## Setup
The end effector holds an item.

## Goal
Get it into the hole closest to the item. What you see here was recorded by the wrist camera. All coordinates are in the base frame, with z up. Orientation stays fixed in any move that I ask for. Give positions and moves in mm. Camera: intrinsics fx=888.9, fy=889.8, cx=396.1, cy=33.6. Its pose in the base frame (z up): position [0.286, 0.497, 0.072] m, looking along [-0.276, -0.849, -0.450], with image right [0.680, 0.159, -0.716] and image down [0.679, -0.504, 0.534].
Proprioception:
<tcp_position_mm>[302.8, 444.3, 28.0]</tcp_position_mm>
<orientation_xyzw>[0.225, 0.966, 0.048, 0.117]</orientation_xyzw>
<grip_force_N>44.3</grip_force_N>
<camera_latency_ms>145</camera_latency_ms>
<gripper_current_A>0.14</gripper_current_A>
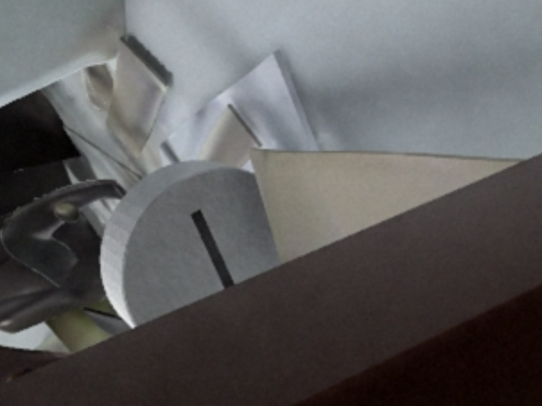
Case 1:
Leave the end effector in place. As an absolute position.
[302.8, 444.3, 28.0]
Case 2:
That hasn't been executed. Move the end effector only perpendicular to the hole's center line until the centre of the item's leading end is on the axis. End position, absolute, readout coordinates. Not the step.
[309.9, 439.5, 42.4]
